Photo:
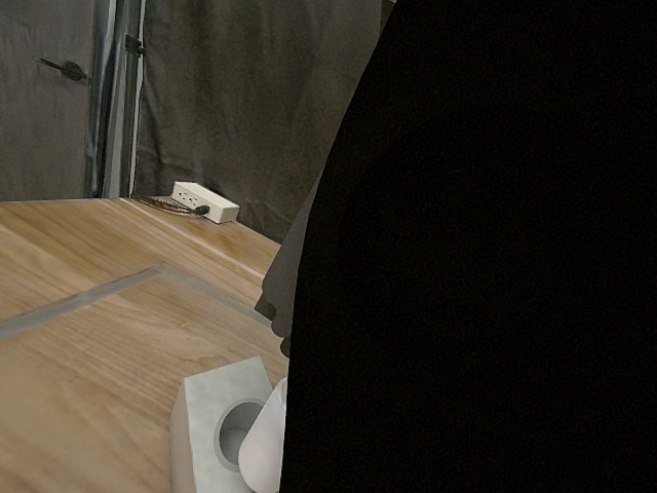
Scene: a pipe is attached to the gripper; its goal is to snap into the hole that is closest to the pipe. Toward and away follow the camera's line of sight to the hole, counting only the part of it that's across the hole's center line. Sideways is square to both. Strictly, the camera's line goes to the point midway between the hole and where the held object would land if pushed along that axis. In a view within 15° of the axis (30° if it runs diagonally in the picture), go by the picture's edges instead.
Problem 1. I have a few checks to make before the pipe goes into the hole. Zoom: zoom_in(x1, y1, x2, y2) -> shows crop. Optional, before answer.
zoom_in(160, 323, 330, 493)
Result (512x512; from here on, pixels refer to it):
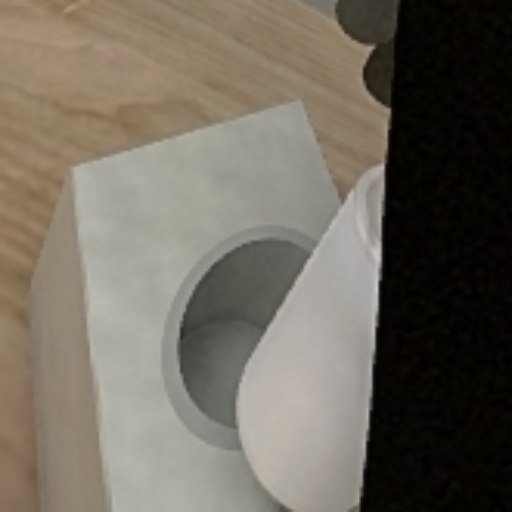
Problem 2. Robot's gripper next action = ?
Tilt the pipe's back end 22° to the near side, pivoting on its bottom. Move the pipe 19 mm left and 10 mm to the far side. Then guide it straight in.
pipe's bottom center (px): (312, 414)
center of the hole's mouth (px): (262, 323)
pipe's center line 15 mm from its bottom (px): (352, 348)
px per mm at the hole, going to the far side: 5.4
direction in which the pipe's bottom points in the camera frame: [-0.52, 0.85, -0.05]
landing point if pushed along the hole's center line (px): (297, 437)
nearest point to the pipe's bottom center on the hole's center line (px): (275, 300)
